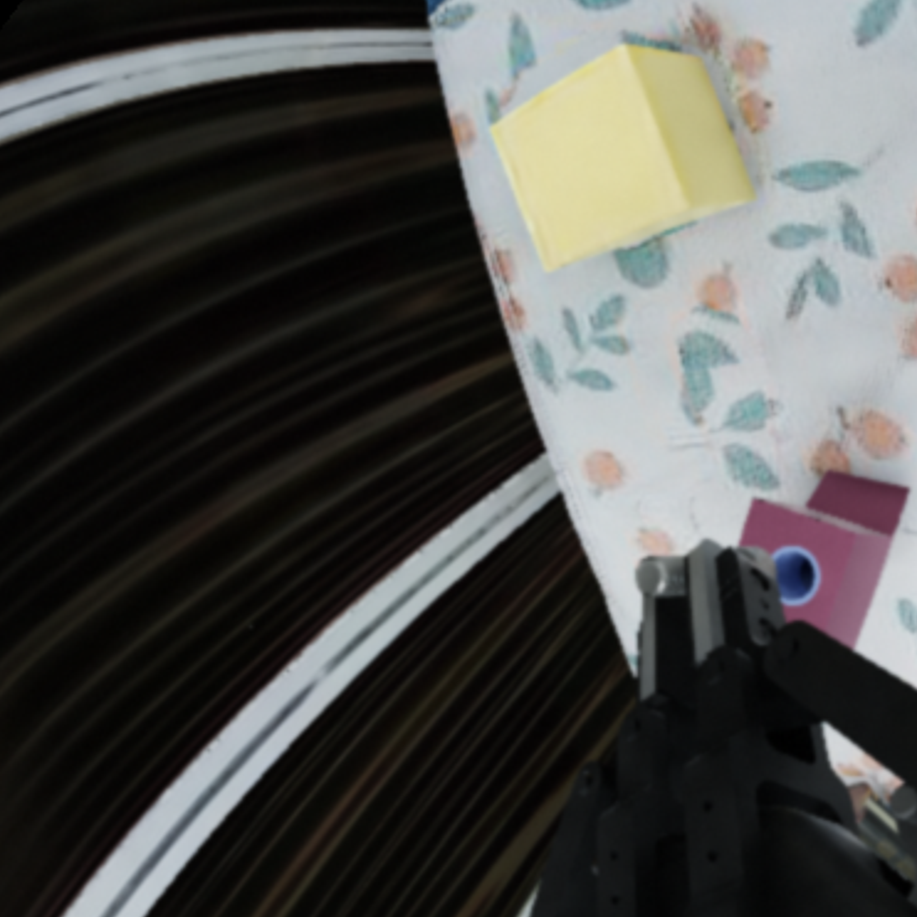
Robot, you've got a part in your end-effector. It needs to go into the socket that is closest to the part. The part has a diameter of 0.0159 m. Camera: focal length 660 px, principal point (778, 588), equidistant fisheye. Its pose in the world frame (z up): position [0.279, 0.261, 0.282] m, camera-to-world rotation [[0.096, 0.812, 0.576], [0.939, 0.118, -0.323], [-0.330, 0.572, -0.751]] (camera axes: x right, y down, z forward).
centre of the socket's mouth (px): (792, 575)
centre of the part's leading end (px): (755, 573)
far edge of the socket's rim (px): (769, 577)
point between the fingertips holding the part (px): (704, 599)
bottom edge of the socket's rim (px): (793, 600)
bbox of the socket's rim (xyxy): [769, 551, 814, 600]
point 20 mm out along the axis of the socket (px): (769, 577)
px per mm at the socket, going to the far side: 2.6
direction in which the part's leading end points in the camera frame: [0.48, -0.03, 0.88]
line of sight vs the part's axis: 30.5°
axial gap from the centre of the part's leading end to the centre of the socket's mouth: 42.7 mm
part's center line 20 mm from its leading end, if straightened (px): (723, 576)
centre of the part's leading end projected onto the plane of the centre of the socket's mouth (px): (806, 570)
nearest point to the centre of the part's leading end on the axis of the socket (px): (738, 580)
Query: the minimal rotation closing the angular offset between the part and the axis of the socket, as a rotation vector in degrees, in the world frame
[-4, 0, -3]
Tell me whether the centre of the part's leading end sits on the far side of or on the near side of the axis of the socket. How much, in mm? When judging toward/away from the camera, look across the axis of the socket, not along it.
5.8 mm to the near side
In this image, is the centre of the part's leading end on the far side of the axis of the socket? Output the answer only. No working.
no
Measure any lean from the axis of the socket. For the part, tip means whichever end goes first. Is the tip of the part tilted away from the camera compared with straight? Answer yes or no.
no
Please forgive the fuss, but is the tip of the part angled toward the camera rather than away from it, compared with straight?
Yes
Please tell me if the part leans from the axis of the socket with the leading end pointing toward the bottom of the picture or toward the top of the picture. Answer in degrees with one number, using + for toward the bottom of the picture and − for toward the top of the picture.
+1.3
